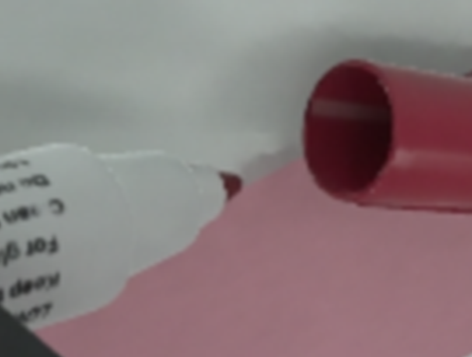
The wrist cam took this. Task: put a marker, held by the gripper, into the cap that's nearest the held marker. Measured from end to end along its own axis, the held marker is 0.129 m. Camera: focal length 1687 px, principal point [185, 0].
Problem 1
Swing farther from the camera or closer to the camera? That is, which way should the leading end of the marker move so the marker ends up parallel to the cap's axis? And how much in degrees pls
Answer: closer, 11°
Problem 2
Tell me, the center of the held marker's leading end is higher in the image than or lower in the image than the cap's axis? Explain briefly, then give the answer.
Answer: Leading end at [242, 181], cap at [347, 129]
Gap along the axis ≈ 10.1 mm
Pushed straight in, it lands at [312, 186]
Its miss has a component of 59.7 px down in the image
Scale that way ≈ 9.12 px/mm
Offset = 59.7 / 9.12 = 6.5 mm
Answer: lower
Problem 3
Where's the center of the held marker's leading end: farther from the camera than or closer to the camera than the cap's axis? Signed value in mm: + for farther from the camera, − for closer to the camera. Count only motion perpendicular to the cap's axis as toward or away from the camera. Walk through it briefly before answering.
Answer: Leading end at [242, 181], cap at [347, 129]
Gap along the axis ≈ 10.1 mm
Pushed straight in, it lands at [312, 186]
Its miss has a component of 29.7 px farther from the camera
Scale that way ≈ 6.08 px/mm
Offset = 29.7 / 6.08 = 4.9 mm
Answer: 4.9
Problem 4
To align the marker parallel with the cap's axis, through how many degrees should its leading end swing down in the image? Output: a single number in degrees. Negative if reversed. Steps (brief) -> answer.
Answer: Leading end at [242, 181]
30 mm back along its center line: [38, 236]
If it were straight, that would be at [1, 162]
The difference has a component of 68.8 px down in the image
At about 10.53 px/mm, that's 68.8 / 10.53 = 6.5 mm
Its tail end leans asin(6.5 / 30) = 13° that way, so its leading end points up in the image
Answer: 13
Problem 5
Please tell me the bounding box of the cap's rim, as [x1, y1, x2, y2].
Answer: [306, 67, 391, 192]
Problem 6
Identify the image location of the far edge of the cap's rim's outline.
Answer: [305, 127]
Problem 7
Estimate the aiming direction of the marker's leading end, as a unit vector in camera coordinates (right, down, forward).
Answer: [0.67, -0.10, 0.74]
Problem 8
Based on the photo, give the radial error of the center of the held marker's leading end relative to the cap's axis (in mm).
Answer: 8.2 mm
